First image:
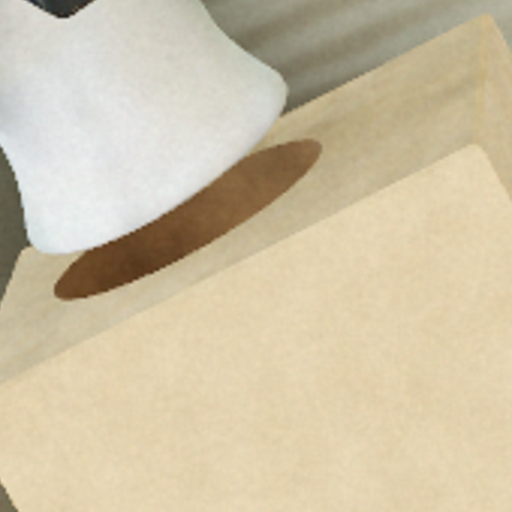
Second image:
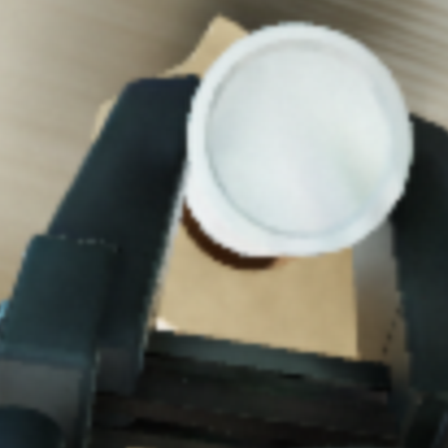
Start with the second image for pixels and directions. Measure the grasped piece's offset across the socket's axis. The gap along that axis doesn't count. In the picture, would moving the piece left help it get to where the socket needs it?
Yes
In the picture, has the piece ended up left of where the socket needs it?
No
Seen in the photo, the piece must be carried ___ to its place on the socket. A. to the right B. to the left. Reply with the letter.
B
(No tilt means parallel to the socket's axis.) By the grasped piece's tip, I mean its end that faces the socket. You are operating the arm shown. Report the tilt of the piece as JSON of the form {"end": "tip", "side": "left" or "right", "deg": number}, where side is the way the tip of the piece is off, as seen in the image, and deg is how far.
{"end": "tip", "side": "right", "deg": 5}
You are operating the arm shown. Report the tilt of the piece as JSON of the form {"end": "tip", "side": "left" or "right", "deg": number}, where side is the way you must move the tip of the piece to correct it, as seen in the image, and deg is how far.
{"end": "tip", "side": "left", "deg": 5}
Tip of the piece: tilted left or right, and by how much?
Right by 5°
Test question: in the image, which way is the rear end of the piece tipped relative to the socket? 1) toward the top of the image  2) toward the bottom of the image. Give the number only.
2
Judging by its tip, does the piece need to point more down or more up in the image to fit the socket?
down
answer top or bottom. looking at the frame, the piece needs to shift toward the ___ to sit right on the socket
bottom
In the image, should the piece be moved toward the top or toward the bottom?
Bottom
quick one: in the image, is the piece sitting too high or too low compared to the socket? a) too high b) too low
a
